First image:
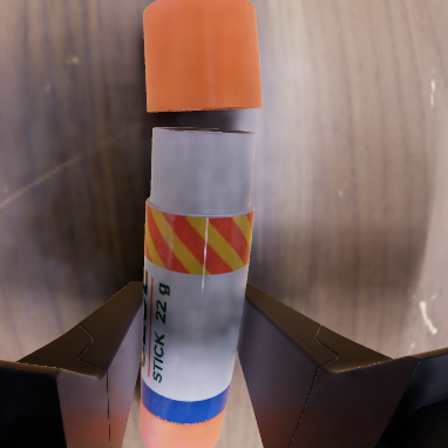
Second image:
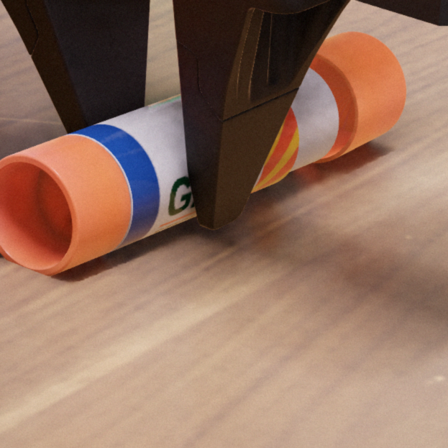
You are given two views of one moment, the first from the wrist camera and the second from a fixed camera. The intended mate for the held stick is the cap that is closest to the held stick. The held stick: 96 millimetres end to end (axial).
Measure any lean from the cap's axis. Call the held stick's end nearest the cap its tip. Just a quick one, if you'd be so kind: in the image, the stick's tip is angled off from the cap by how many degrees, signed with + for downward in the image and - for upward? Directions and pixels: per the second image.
+2°
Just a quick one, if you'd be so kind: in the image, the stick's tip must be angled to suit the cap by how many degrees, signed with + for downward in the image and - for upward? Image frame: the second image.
-2°
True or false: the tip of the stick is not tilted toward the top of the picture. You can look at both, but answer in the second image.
True
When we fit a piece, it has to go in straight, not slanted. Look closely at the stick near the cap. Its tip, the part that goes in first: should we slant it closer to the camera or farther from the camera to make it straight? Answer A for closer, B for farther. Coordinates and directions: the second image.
B
